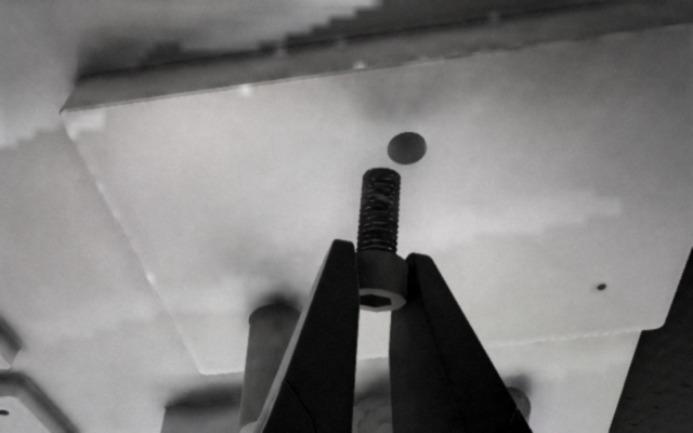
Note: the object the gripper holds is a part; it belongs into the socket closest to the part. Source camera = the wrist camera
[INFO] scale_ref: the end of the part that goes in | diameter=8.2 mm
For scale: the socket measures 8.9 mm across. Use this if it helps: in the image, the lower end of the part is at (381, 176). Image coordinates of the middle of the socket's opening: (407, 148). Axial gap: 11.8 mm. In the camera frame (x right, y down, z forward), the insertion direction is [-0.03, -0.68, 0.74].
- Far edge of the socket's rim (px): (409, 164)
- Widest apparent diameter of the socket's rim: 39 px
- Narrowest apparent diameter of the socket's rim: 31 px
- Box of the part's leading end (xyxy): [362, 165, 401, 186]
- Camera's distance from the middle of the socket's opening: 14.0 cm
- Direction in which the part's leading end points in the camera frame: [0.09, -0.88, 0.47]
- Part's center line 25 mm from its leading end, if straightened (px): (391, 261)
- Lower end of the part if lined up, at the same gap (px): (412, 181)
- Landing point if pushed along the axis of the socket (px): (378, 144)
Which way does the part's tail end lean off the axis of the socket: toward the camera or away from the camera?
Away
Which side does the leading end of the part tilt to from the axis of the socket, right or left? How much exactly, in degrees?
Right, 9°
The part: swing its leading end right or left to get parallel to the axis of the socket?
Left
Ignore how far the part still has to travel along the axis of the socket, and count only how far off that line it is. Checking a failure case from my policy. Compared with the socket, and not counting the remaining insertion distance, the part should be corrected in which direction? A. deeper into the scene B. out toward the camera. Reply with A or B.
A
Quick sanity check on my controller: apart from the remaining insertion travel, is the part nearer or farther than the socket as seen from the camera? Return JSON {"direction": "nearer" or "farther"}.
{"direction": "nearer"}
